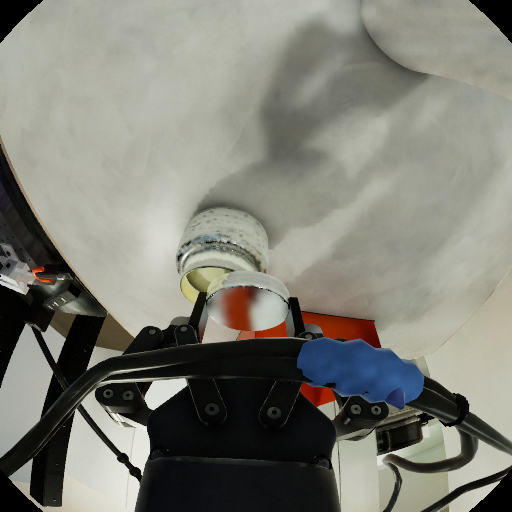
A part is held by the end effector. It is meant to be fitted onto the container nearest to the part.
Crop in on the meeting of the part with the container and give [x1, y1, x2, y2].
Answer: [150, 140, 360, 350]
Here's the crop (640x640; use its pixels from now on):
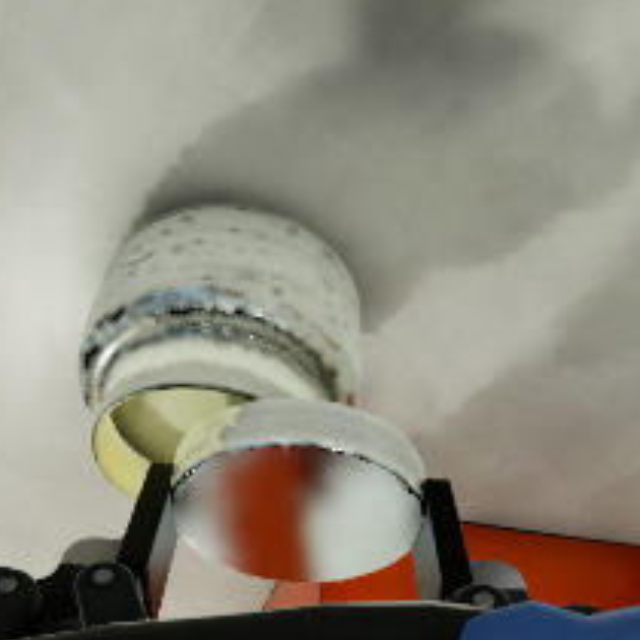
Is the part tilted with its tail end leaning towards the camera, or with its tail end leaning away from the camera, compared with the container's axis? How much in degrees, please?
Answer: 0 degrees
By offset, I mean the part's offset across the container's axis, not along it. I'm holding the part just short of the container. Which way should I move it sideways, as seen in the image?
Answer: Left.
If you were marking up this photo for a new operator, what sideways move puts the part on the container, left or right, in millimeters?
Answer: Left, 24.1 mm
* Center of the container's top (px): (204, 465)
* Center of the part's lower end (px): (299, 481)
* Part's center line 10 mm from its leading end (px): (296, 514)
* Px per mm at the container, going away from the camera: 2.3
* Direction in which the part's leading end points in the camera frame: [0.03, -0.69, 0.72]
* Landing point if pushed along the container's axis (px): (299, 476)
